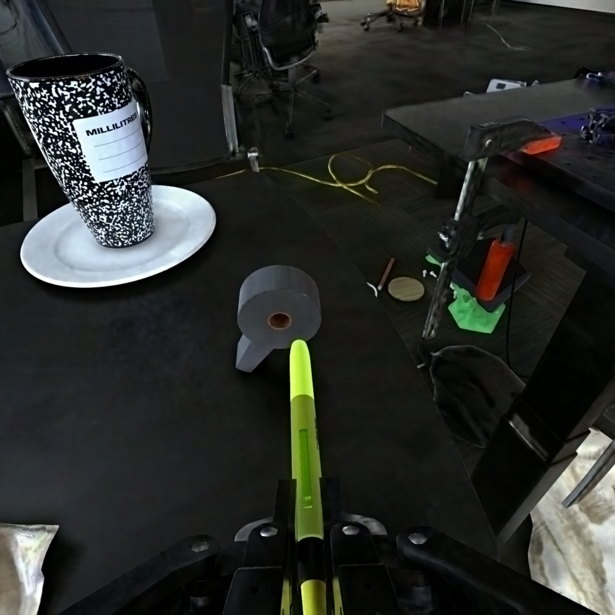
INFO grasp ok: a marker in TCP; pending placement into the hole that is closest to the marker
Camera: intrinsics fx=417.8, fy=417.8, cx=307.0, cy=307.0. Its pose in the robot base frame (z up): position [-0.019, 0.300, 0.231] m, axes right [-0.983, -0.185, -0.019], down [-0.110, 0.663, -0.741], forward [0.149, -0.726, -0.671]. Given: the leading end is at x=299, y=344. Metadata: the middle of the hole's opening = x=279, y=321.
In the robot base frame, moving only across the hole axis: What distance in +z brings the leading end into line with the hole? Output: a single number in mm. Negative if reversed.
4
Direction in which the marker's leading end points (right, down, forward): [-0.05, -0.52, 0.85]
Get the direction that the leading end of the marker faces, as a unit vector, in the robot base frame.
[0.23, -0.95, -0.19]
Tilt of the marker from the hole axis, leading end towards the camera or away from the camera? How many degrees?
11 degrees away
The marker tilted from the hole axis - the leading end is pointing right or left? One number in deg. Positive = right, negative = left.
0
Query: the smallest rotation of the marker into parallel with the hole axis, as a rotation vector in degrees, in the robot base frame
[-11, -3, 0]
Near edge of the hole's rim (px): x=279, y=313
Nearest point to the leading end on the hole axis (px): x=280, y=341
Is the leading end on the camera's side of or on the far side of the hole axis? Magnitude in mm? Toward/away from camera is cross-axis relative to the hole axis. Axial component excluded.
4 mm to the far side
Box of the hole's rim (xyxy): [269, 313, 290, 328]
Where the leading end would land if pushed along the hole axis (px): x=297, y=324
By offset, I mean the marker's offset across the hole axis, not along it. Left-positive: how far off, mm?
-12 mm
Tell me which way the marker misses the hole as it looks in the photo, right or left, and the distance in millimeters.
Right, 12 millimeters
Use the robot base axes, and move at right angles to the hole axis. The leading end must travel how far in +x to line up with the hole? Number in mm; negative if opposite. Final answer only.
11
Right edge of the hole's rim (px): x=290, y=320
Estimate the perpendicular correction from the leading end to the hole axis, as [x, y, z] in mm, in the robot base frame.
[11.2, 2.8, 4.1]
